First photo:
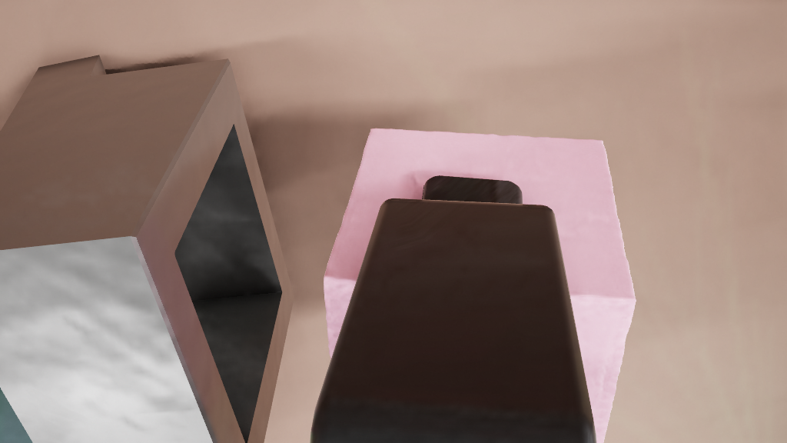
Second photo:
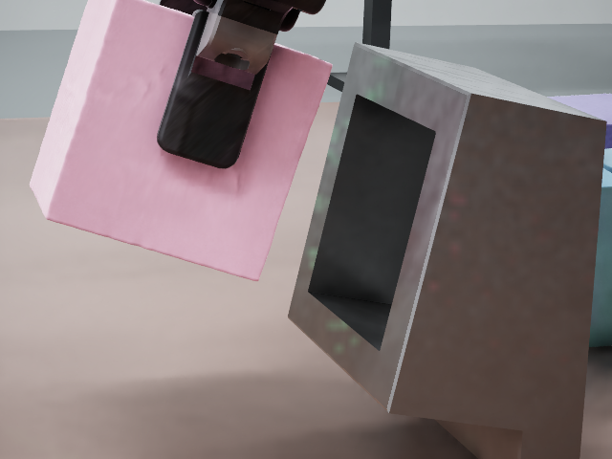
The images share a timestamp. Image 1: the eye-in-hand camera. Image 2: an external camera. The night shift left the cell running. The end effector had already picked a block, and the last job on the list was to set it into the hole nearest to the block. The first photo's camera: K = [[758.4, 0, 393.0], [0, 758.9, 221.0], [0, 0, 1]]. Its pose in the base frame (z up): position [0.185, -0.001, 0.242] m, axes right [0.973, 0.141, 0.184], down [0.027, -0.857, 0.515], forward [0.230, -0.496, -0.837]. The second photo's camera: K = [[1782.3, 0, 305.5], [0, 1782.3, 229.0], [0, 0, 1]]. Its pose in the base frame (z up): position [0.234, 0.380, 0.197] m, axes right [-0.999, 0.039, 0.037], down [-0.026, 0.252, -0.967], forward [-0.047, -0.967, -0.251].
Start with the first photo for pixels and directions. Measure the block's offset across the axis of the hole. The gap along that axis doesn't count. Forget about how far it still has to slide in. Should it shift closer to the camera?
No

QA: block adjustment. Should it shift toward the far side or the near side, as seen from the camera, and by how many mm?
Far side, 10 mm

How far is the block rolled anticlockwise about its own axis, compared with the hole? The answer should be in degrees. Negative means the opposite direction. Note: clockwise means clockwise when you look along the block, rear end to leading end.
2

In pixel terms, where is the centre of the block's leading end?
(353, 290)

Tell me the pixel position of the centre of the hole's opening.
(239, 276)

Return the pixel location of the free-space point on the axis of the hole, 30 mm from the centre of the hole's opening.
(349, 265)

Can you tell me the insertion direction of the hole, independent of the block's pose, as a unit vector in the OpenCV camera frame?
[-0.99, 0.10, 0.10]

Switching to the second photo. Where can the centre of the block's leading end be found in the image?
(276, 159)

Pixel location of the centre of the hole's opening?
(367, 217)

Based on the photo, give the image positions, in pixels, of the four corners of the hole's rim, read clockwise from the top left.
(356, 91), (436, 132), (379, 353), (307, 291)

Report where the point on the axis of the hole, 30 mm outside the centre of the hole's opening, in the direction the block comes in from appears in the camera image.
(272, 200)

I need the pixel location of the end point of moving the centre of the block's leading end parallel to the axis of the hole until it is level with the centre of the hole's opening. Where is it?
(378, 178)

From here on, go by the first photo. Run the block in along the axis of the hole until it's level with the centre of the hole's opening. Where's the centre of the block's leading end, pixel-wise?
(229, 302)
